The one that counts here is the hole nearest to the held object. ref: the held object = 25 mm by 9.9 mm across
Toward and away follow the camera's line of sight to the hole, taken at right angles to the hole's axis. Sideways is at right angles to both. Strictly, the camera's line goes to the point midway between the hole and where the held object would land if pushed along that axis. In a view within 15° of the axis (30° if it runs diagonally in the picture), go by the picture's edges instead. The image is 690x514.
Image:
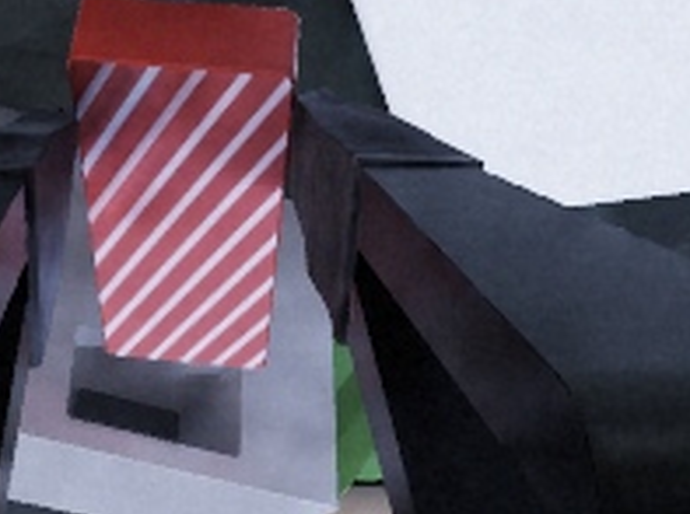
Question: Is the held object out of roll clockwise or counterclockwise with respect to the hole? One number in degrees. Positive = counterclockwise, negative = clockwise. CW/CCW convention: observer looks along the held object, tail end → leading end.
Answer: -3
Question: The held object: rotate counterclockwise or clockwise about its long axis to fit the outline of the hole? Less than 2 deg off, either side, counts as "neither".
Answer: counterclockwise
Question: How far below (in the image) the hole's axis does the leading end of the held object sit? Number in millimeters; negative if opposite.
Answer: -4.1
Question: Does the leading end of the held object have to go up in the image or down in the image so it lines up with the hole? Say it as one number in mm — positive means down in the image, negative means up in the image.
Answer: 4.1
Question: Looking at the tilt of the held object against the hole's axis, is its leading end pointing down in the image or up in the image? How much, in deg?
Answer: 19 deg down
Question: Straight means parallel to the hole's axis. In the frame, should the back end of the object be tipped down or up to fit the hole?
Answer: down
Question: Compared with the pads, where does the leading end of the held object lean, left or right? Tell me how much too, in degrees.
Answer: 1 deg right
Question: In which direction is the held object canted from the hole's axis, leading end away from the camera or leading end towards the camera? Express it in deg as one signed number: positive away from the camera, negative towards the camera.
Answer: 20
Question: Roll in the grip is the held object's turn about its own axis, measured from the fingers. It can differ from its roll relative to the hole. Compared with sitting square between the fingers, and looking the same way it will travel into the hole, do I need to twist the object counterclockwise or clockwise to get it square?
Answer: counterclockwise
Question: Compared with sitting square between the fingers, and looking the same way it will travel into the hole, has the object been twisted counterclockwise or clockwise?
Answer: clockwise
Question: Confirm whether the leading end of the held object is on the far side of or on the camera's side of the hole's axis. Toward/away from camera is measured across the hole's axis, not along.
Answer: far side
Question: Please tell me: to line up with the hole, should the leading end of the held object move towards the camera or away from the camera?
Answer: towards
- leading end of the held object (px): (188, 334)
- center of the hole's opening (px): (158, 391)
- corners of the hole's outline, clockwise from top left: (76, 324), (241, 368), (240, 458), (66, 416)
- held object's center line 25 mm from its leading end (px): (187, 257)
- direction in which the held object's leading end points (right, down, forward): [0.02, 0.64, 0.77]
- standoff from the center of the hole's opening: 10.4 mm
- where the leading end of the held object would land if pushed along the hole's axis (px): (158, 357)
